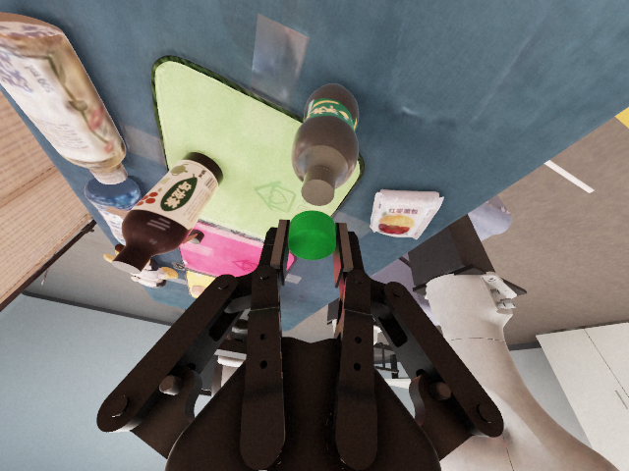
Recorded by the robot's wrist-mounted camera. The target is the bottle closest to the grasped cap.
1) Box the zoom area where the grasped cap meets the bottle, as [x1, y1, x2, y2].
[250, 130, 380, 260]
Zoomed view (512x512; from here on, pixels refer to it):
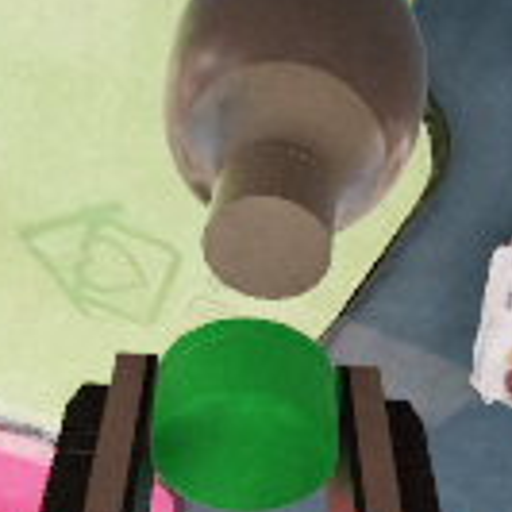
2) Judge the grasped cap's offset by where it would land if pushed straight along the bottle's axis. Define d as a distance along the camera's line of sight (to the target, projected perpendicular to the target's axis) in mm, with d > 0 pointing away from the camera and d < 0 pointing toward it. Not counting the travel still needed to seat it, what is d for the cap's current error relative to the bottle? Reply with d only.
1.8
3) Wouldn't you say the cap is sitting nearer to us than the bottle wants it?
No
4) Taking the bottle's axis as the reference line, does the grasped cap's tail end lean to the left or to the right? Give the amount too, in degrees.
right, 6 degrees
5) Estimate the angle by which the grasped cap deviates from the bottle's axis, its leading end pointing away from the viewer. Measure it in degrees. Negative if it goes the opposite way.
4
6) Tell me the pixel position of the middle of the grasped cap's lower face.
(246, 382)
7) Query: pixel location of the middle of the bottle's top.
(266, 251)
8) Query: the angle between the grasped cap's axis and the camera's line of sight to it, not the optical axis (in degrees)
46 degrees
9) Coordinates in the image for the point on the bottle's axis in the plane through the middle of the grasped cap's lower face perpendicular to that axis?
(245, 375)
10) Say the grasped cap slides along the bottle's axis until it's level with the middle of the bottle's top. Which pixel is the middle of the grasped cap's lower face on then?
(267, 259)
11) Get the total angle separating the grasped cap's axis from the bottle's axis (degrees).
7 degrees
